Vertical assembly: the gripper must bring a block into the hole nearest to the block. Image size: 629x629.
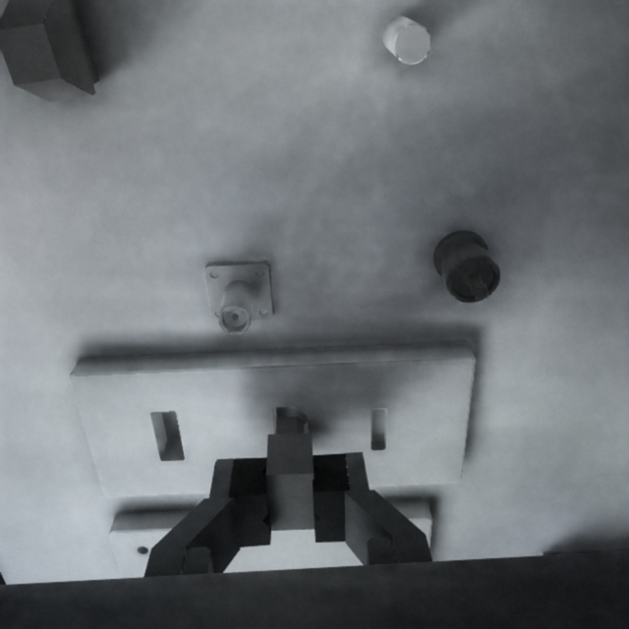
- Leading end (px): x=290, y=437

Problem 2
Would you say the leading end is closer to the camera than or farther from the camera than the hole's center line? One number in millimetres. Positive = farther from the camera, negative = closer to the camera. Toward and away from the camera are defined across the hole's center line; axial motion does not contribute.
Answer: 1.5

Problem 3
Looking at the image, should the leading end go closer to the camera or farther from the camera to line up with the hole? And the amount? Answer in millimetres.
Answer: Closer, 1.5 mm

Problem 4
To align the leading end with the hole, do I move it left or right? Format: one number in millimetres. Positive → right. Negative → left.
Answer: 0.0

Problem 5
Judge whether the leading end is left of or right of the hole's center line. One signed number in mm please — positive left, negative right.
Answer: 0.0
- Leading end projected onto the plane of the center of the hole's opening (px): x=290, y=435

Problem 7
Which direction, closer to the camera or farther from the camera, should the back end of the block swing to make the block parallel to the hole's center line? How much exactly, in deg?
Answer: 0 deg
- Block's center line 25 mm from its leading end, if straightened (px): x=289, y=500
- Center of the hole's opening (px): x=290, y=431
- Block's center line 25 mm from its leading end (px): x=291, y=500
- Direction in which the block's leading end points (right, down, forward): [-0.04, -0.50, 0.87]
